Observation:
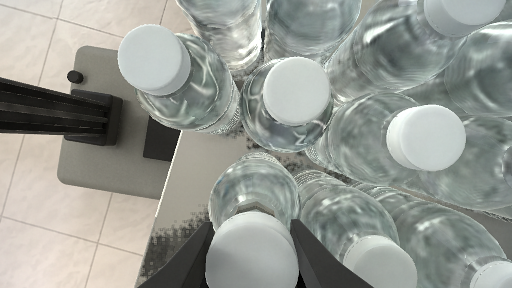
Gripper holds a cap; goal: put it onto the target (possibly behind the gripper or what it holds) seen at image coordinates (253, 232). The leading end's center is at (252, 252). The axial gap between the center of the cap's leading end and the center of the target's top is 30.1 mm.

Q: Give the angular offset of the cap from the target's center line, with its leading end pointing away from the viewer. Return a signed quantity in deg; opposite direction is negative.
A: -1.6
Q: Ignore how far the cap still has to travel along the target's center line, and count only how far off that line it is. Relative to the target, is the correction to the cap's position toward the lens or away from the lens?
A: Away from the lens
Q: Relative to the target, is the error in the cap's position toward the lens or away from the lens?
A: Toward the lens
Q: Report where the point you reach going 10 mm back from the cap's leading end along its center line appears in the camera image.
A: (251, 265)
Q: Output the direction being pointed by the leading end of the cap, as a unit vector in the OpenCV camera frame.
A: [0.01, -0.04, 1.00]
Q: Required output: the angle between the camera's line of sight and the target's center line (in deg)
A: 15.7°
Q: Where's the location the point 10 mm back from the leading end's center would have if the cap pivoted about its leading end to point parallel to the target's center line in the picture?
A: (251, 264)
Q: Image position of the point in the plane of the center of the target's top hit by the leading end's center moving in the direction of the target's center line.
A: (254, 228)
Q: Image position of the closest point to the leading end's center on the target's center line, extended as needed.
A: (251, 257)
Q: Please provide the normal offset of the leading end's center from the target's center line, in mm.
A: 1.6 mm
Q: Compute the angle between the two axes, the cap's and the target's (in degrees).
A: 1.6°
